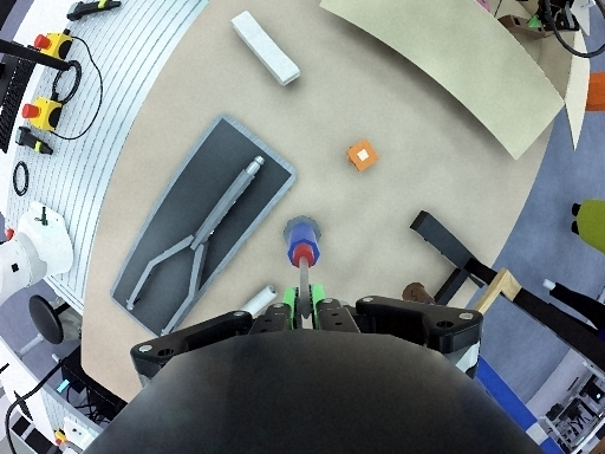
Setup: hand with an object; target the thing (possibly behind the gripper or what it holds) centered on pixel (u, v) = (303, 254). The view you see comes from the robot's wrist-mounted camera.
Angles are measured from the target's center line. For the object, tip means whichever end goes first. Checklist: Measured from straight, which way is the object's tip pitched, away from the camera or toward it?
The tip is pitched 2.2° toward the camera.

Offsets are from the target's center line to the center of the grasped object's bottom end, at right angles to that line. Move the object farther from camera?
Yes
